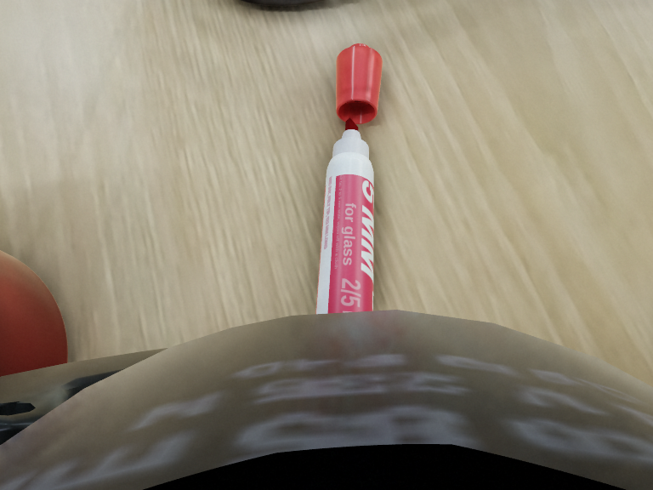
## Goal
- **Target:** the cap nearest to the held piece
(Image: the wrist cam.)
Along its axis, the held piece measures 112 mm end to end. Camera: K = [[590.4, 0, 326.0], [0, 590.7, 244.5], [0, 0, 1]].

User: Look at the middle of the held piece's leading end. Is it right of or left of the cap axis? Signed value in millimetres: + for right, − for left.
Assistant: -2.1
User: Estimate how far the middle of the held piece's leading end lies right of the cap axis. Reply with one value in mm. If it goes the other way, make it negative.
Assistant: -2.1
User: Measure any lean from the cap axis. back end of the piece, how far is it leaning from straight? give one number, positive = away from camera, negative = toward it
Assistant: -6°
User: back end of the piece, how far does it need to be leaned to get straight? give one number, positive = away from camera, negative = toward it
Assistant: +6°
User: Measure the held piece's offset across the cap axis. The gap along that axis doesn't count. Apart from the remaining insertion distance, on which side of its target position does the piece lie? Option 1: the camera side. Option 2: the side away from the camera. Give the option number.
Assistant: 2
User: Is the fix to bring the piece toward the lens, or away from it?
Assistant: Toward the lens, 2.9 mm.
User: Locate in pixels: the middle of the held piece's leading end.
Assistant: (350, 120)
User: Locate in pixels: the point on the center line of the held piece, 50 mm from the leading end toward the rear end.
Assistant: (345, 236)
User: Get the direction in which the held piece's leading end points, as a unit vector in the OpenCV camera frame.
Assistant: [0.05, -0.86, 0.51]
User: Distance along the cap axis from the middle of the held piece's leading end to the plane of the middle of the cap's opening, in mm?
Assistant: 1.8 mm
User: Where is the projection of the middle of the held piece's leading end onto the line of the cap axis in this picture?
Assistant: (356, 116)
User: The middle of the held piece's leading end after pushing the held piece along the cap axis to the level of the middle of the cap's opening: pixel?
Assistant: (350, 116)
